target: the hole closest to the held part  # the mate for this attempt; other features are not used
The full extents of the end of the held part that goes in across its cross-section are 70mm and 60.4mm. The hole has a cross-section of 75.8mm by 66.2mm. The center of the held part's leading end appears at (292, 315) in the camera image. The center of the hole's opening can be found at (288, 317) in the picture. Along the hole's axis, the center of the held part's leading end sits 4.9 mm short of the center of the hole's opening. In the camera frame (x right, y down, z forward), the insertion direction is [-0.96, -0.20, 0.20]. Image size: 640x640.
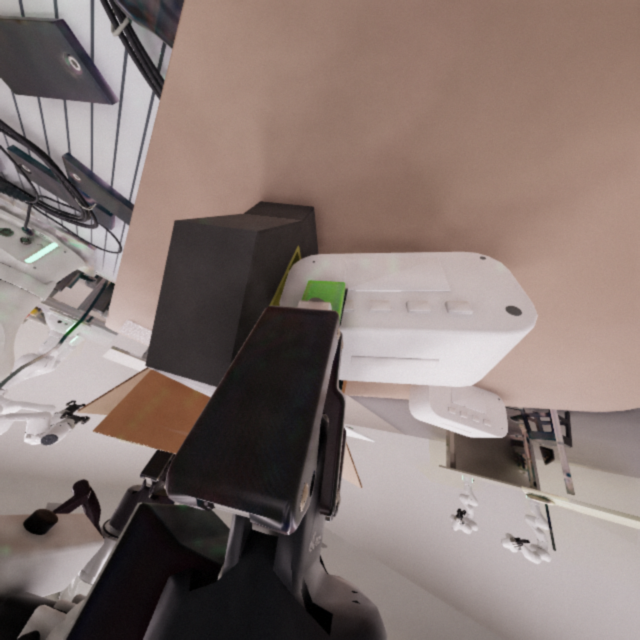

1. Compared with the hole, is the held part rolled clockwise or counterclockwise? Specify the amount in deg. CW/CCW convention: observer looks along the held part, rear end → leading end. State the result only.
9° clockwise
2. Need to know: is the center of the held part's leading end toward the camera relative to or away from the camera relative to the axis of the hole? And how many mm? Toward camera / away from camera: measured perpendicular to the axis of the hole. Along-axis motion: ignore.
Hard to tell from this view: somewhere between 10.0 mm toward and 0.0 mm. A closer look or another angle would help.
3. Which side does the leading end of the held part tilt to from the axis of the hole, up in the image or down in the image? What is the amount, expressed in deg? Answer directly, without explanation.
10° down
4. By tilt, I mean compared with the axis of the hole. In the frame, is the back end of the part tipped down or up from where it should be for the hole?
up
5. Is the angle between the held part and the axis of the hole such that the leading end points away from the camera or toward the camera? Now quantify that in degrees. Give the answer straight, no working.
4° toward
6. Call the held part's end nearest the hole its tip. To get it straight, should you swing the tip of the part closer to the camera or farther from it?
farther
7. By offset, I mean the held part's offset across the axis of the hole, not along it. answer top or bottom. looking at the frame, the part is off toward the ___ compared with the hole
top
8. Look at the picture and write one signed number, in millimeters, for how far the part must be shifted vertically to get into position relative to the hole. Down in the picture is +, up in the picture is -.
+1.8 mm
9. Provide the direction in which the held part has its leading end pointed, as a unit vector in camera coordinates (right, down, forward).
[-0.99, -0.02, 0.13]
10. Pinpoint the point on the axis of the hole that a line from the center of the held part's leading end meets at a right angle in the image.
(294, 318)
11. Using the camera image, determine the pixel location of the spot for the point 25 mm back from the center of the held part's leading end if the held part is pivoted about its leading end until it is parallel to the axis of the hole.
(324, 322)
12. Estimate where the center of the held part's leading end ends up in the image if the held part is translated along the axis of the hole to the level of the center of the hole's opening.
(285, 314)
